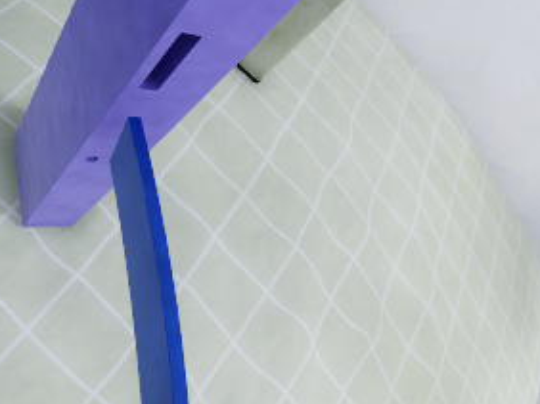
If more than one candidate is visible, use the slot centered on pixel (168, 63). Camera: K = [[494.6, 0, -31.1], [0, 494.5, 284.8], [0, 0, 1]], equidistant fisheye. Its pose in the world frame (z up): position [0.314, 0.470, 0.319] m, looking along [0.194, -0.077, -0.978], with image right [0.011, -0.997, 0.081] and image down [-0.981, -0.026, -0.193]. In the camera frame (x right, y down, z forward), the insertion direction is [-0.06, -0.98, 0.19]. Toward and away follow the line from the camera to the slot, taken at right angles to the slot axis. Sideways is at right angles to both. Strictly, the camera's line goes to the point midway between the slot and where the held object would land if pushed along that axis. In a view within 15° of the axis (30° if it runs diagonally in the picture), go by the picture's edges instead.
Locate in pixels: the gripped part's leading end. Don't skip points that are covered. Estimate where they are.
[124, 140]
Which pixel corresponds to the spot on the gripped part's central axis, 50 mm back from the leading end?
[151, 300]
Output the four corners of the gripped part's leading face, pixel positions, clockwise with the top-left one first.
[127, 115], [141, 116], [120, 161], [108, 160]
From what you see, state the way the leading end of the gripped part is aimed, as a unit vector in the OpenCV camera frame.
[-0.03, -0.95, 0.31]
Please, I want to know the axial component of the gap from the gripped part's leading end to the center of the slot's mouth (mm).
8.3 mm
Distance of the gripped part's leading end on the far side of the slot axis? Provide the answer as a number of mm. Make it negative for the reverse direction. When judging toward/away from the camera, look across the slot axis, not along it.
23.6
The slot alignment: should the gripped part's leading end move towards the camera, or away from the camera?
Towards
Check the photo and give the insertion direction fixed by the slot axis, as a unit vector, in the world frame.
[1.00, 0.07, 0.00]
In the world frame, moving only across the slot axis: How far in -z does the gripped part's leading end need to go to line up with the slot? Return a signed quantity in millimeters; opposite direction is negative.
-29.1
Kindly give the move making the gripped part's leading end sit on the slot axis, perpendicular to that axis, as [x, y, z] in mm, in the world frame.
[0.2, -3.4, 29.1]
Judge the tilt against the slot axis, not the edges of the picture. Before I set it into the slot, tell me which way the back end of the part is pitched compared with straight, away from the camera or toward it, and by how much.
Toward the camera by 7°
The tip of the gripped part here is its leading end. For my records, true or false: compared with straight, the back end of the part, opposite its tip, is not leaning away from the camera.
True
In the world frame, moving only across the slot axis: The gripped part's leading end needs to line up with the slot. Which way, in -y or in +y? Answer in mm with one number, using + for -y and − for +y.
3.4
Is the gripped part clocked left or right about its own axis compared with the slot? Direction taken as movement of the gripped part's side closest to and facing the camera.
Left
